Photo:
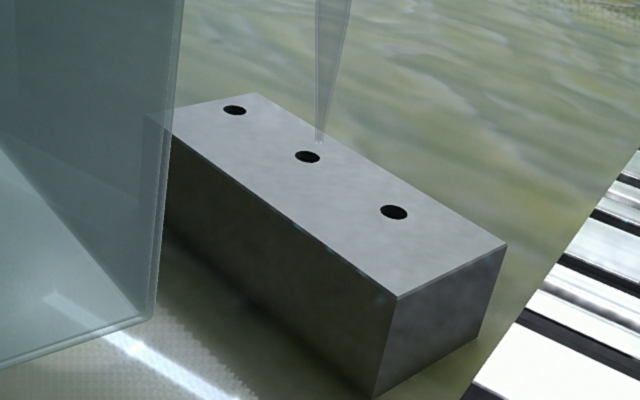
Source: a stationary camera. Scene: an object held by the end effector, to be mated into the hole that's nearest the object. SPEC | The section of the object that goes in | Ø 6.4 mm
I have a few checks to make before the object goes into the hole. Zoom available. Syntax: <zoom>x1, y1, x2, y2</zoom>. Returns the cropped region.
<zoom>230, 50, 410, 230</zoom>
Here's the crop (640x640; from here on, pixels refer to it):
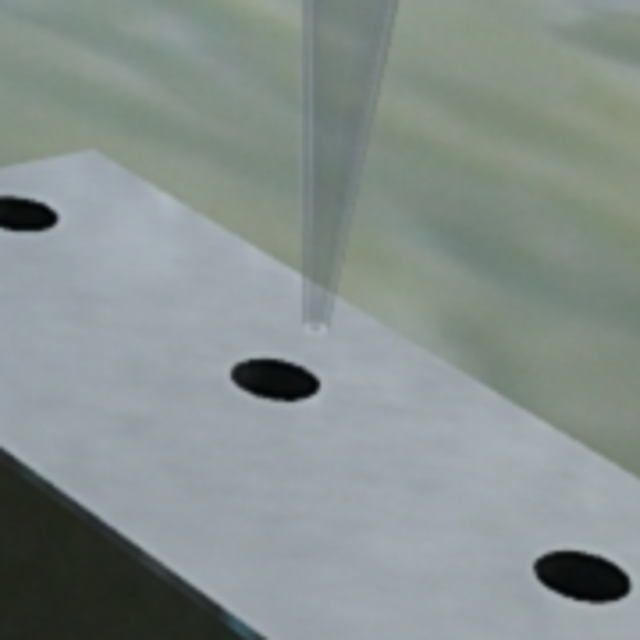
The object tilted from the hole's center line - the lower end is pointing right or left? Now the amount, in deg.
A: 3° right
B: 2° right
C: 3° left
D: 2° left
A
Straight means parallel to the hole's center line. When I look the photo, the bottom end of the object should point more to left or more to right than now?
left
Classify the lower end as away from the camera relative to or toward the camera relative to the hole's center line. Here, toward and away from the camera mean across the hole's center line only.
Toward
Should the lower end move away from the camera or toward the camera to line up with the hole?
Away
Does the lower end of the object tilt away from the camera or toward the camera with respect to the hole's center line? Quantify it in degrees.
Away, 6°
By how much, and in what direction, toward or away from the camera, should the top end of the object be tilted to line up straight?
6° away from the camera
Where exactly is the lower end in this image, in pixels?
(315, 328)
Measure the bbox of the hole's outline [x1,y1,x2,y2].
[230, 358, 320, 401]
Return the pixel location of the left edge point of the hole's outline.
(230, 371)
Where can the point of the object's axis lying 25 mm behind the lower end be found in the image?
(347, 25)
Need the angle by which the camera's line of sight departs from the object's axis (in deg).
58°
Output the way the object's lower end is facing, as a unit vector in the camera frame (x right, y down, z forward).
[-0.09, 0.81, 0.58]
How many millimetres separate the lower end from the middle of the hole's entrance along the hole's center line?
7.9 mm
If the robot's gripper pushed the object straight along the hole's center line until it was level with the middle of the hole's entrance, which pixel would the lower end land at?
(299, 420)
